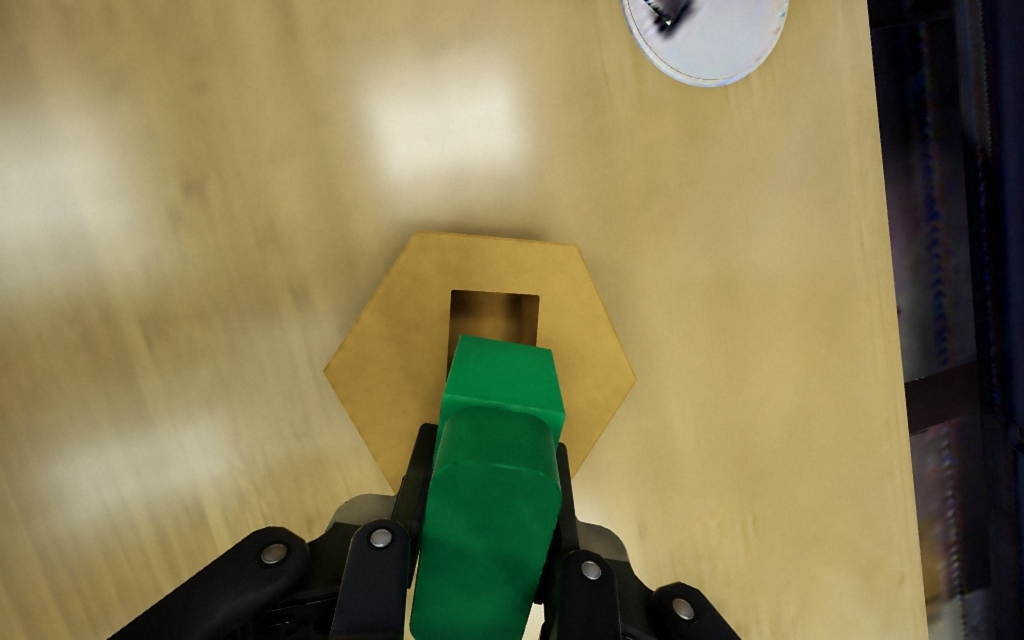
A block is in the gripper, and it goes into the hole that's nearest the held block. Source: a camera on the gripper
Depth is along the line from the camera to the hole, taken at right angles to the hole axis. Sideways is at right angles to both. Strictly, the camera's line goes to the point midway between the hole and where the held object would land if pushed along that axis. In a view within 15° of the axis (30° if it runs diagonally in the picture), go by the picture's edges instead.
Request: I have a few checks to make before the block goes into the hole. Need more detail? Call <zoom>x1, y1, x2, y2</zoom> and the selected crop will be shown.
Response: <zoom>200, 120, 720, 640</zoom>
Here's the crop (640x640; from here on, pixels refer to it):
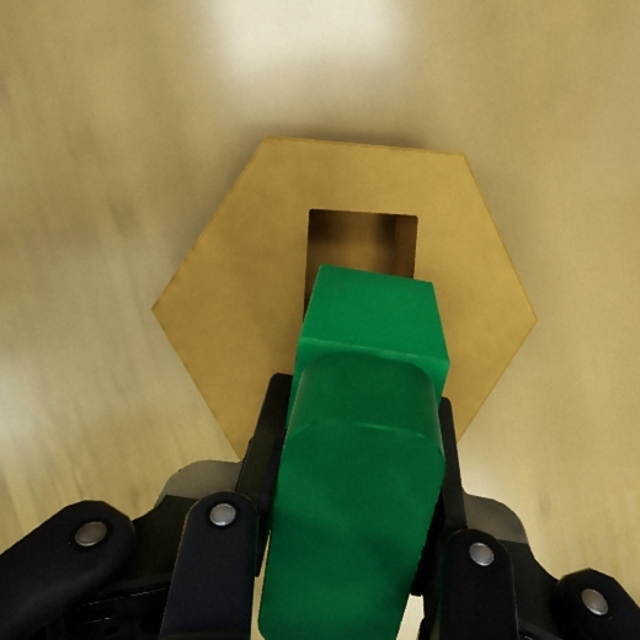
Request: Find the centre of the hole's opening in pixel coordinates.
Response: [358, 315]
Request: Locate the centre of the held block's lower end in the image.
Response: [358, 370]
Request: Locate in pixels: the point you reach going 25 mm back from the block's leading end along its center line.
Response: [353, 430]
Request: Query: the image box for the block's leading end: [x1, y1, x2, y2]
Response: [292, 263, 434, 461]
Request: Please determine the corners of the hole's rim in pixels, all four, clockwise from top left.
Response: [309, 208], [418, 215], [403, 414], [297, 415]
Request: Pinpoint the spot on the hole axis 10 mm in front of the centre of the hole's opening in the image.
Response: [362, 322]
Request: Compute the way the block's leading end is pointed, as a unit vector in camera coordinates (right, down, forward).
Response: [0.00, -0.36, 0.93]
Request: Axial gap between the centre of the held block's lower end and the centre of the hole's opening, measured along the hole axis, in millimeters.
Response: 18 mm
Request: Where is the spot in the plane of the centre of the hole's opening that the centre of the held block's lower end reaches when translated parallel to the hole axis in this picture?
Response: [351, 351]
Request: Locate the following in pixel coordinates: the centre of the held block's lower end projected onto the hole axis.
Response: [366, 330]
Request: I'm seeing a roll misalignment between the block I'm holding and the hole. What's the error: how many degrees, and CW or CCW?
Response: 5° CW
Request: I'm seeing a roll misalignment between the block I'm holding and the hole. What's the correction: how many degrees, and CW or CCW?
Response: 5° CCW
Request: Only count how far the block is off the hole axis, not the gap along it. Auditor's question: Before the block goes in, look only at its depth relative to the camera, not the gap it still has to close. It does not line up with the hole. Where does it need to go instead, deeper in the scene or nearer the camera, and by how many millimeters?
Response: Nearer the camera, 10 mm
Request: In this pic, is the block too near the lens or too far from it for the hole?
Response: Too far
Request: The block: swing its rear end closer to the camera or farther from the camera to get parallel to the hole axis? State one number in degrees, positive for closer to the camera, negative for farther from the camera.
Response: +10
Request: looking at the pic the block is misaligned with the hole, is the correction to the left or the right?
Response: to the right
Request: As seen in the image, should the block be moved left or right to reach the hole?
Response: Right
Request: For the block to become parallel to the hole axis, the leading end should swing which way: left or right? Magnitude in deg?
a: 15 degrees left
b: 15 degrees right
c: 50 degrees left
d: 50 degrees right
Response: a
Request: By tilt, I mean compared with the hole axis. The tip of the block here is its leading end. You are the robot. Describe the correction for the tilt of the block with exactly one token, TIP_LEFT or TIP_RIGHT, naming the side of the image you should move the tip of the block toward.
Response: TIP_LEFT
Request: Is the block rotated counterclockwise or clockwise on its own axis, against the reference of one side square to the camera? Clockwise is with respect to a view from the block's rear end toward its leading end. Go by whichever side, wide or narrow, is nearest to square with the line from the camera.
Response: clockwise
